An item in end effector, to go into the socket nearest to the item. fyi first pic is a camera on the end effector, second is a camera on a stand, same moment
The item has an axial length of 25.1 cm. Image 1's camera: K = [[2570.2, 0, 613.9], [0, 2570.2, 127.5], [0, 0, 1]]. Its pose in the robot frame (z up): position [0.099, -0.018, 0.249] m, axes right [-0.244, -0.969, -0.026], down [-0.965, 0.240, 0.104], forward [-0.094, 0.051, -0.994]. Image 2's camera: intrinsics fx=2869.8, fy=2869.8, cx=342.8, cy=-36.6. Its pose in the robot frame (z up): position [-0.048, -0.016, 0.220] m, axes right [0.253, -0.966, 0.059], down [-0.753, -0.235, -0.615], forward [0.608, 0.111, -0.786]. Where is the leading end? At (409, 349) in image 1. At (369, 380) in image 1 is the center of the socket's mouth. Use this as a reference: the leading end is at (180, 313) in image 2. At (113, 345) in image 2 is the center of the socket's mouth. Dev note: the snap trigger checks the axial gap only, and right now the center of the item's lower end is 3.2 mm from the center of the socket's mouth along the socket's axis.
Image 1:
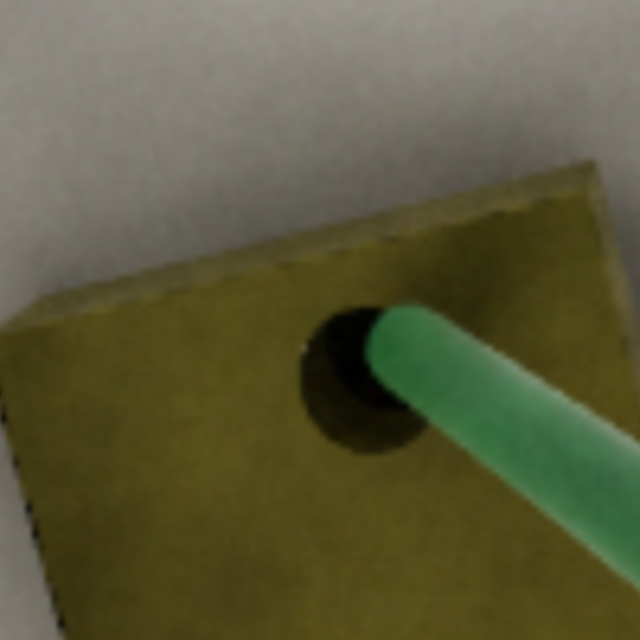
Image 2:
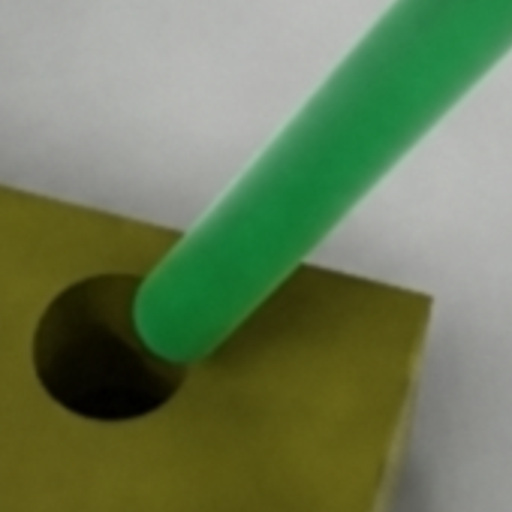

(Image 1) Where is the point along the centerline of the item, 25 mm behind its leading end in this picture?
(489, 408)

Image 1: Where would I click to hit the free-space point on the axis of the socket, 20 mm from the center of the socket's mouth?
(340, 430)

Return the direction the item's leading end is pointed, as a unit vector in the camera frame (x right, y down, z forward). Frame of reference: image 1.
[-0.33, -0.11, 0.94]

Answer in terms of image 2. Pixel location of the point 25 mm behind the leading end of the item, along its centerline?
(290, 198)

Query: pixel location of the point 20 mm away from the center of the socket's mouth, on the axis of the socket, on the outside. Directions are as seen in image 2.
(113, 205)

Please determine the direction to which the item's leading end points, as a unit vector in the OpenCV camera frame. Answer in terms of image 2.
[-0.36, 0.43, 0.83]

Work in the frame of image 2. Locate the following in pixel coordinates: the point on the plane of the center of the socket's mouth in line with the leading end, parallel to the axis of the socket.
(179, 334)

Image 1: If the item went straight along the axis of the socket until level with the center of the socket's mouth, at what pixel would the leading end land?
(413, 342)

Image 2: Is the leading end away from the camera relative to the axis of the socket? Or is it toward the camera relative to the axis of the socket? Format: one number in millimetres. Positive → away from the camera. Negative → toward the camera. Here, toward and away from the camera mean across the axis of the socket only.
1.0

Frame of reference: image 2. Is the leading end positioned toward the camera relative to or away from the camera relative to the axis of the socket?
Away

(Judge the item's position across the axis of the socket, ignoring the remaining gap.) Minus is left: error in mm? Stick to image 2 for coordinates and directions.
5.1 mm

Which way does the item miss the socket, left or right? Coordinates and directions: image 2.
right

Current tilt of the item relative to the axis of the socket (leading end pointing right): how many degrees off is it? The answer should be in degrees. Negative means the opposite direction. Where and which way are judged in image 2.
-17

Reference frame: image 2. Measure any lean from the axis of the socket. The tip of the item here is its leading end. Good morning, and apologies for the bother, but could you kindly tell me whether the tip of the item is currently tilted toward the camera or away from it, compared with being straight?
Away

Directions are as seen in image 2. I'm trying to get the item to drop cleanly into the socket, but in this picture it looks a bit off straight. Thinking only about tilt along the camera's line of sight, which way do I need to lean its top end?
Away from the camera
